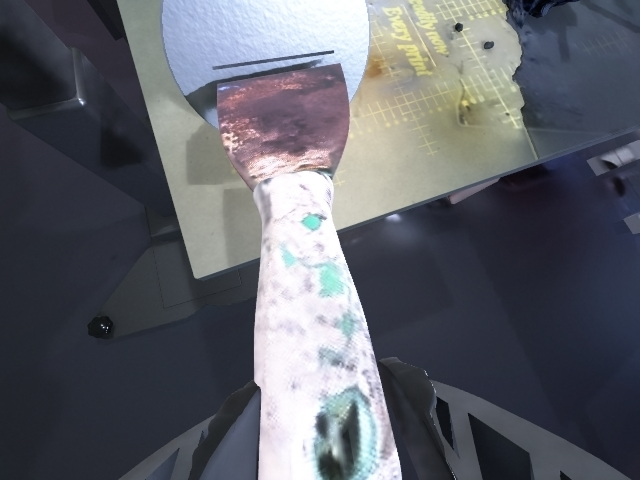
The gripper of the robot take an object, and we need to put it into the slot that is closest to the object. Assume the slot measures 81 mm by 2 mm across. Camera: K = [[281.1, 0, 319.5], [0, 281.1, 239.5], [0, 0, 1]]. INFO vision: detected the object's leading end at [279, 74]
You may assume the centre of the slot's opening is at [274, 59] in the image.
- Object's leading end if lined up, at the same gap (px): [277, 68]
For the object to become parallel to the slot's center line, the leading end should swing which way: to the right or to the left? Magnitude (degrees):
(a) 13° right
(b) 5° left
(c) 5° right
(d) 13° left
b
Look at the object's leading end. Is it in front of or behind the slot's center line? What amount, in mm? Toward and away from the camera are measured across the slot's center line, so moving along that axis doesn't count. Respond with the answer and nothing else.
Behind, 3.5 mm
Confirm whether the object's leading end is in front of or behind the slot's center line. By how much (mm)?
Behind, 3.5 mm
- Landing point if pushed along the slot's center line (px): [276, 65]
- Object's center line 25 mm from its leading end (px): [281, 93]
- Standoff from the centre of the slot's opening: 12.6 mm
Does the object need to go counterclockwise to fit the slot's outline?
No
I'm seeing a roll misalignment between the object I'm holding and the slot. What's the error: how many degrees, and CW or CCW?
4° CCW
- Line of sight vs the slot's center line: 22°
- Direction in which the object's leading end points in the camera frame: [-0.15, -0.80, 0.58]
